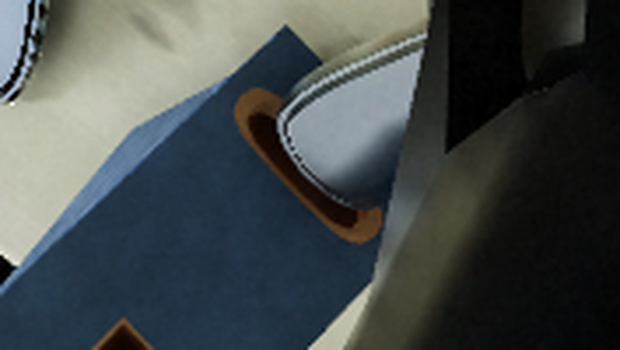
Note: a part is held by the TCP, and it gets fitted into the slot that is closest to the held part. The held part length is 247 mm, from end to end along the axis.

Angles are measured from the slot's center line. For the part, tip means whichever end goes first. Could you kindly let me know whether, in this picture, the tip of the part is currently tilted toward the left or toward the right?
The tip is tilted toward the left.

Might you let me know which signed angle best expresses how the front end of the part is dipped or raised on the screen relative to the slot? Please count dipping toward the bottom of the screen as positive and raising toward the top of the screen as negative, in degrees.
+12°
